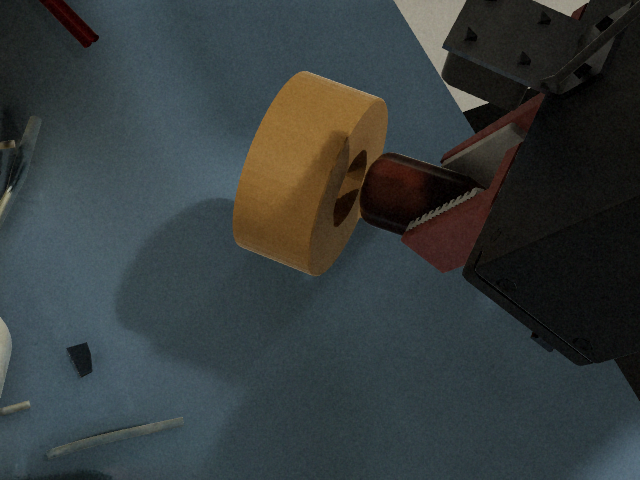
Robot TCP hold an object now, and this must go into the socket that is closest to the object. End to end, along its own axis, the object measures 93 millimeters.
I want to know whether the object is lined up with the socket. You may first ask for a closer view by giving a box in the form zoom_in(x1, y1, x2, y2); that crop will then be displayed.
zoom_in(260, 80, 450, 270)
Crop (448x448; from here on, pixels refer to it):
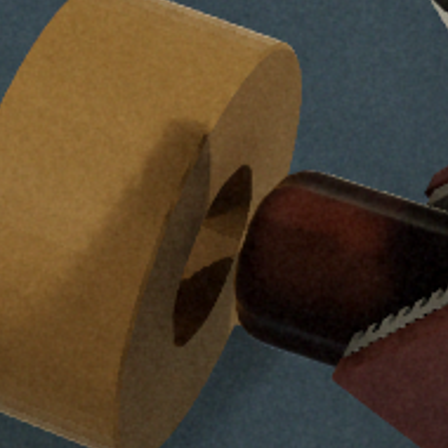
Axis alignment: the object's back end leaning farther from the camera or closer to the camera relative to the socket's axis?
Closer
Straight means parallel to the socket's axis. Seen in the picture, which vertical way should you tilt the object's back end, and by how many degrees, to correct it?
Down, 2°
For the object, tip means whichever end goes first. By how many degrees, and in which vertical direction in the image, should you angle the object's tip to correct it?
2° up
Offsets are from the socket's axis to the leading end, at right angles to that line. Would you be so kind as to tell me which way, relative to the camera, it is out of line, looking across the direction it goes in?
Toward the camera
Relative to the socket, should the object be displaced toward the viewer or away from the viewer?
Away from the viewer
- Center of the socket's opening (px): (212, 256)
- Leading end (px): (256, 246)
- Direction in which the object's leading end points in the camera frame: [-0.90, -0.31, 0.30]
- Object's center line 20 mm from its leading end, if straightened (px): (383, 294)
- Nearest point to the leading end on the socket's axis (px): (253, 271)
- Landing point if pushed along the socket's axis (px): (215, 230)
